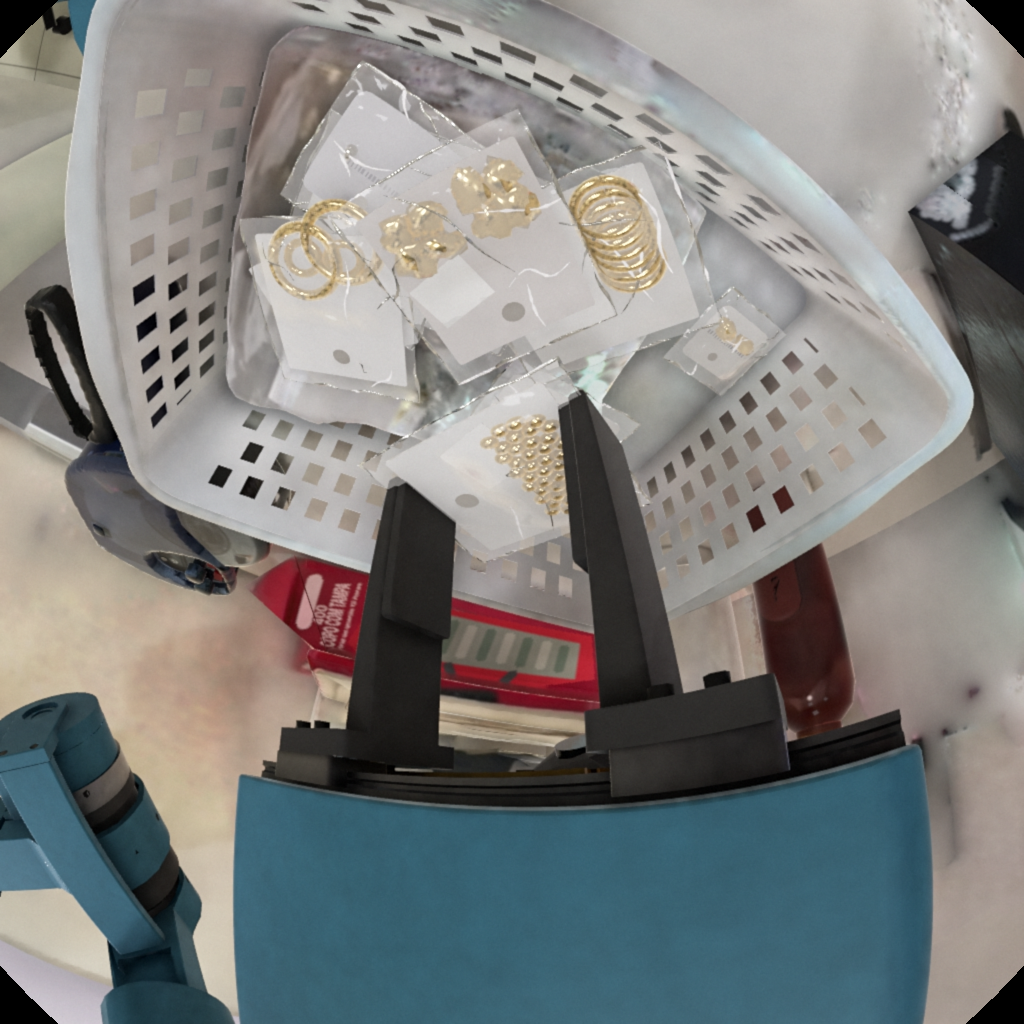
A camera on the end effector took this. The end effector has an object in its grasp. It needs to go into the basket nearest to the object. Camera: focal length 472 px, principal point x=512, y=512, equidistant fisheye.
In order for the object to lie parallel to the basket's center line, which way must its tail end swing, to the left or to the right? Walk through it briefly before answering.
Leading end at x=499, y=482
10 mm back along its center line: x=498, y=511
If it were straight, that would be at x=496, y=512
The difference has a component of 2.7 px to the right
At about 3.84 px/mm, that's 2.7 / 3.84 = 0.7 mm
Its tail end leans asin(0.7 / 10) = 4° that way, so its leading end points to the left
Final answer: Left
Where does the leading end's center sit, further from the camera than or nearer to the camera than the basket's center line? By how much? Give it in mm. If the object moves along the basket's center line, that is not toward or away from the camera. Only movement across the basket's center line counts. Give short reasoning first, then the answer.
Leading end at x=499, y=482, basket at x=480, y=441
Gap along the axis ≈ 5.3 mm
Pushed straight in, it lands at x=501, y=467
Its miss has a component of 23.1 px further from the camera
Scale that way ≈ 2.46 px/mm
Offset = 23.1 / 2.46 = 9.4 mm
Final answer: 9.4 mm further
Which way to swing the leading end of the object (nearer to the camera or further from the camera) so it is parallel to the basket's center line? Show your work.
Leading end at x=499, y=482
10 mm back along its center line: x=498, y=511
If it were straight, that would be at x=496, y=512
The difference has a component of 0.8 px nearer to the camera
At about 2.24 px/mm, that's 0.8 / 2.24 = 0.4 mm
Its tail end leans asin(0.4 / 10) = 2° that way, so its leading end points further from the camera
Final answer: Nearer
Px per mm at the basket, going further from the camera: 2.6
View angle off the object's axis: 49°
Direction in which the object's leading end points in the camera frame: [0.00, -0.79, 0.61]
